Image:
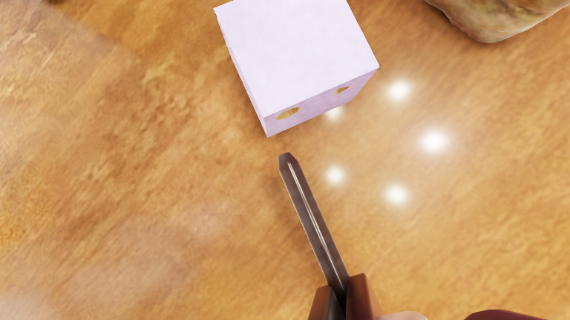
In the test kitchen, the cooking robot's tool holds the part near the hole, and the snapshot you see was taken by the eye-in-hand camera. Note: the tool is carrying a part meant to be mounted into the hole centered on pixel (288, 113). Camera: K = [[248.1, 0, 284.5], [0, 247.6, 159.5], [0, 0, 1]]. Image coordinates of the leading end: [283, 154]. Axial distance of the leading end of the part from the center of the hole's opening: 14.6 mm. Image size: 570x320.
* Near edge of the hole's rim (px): [287, 110]
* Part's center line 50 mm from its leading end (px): [337, 276]
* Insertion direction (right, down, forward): [-0.41, -0.91, 0.08]
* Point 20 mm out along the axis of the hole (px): [309, 158]
